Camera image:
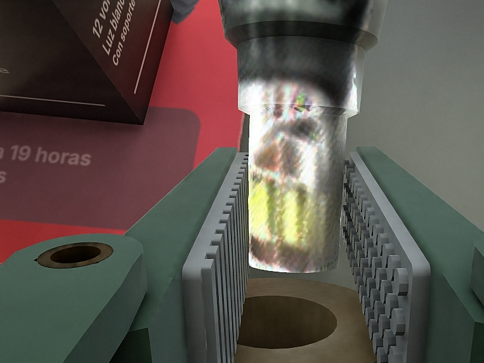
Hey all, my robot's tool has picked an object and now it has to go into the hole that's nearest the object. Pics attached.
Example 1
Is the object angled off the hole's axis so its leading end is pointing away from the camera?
no
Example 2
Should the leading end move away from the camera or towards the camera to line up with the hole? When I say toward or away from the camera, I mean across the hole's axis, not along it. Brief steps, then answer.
Leading end at (291, 264), hole at (273, 319)
Gap along the axis ≈ 9.7 mm
Pushed straight in, it lands at (291, 305)
Its miss has a component of 13.6 px away from the camera
Scale that way ≈ 1.82 px/mm
Offset = 13.6 / 1.82 = 7.5 mm
=> towards
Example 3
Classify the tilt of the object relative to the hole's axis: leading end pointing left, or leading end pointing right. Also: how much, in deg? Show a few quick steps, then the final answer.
Leading end at (291, 264)
50 mm back along its center line: (301, 24)
If it were straight, that would be at (295, 17)
The difference has a component of 6.2 px right
At about 5.01 px/mm, that's 6.2 / 5.01 = 1.2 mm
Its tail end leans asin(1.2 / 50) = 1° that way, so its leading end points left
=> 1° left
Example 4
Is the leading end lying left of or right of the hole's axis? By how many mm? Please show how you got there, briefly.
Leading end at (291, 264), hole at (273, 319)
Gap along the axis ≈ 9.7 mm
Pushed straight in, it lands at (291, 305)
Its miss has a component of 17.4 px right
Scale that way ≈ 4.63 px/mm
Offset = 17.4 / 4.63 = 3.8 mm
=> 3.8 mm right
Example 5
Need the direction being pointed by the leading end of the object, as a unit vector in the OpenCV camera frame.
[-0.04, 0.99, 0.13]
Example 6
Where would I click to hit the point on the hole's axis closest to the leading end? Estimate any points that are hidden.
(273, 275)
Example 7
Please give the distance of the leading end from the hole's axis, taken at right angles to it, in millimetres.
8.4
